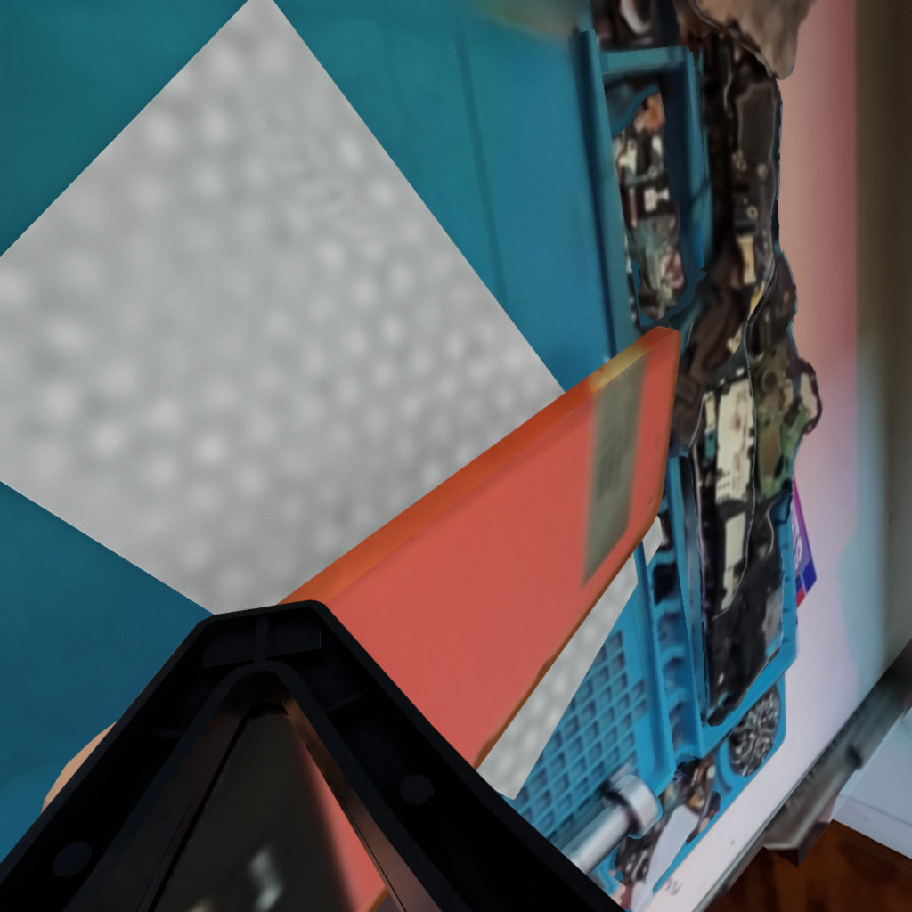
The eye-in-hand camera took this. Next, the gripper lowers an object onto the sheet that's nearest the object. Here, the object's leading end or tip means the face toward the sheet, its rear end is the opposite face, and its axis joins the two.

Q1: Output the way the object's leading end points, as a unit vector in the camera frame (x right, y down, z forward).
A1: [-0.82, -0.28, 0.49]

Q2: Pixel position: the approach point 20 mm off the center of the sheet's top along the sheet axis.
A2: [483, 507]

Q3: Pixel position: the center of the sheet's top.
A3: [424, 489]

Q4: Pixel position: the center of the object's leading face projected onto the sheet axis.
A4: [521, 518]

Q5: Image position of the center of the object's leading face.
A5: [498, 578]

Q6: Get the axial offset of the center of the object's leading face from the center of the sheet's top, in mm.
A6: 31

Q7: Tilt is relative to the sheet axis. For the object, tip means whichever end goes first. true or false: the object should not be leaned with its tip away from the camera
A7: false

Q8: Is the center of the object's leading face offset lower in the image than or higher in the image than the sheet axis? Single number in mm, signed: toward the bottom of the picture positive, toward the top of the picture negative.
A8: 12

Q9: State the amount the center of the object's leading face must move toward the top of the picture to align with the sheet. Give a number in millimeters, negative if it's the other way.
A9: 12

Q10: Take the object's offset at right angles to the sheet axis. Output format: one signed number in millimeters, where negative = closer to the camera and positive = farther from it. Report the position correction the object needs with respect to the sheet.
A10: 1

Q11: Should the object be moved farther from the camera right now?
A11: Yes

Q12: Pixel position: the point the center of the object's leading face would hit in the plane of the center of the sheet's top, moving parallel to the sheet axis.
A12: [403, 539]
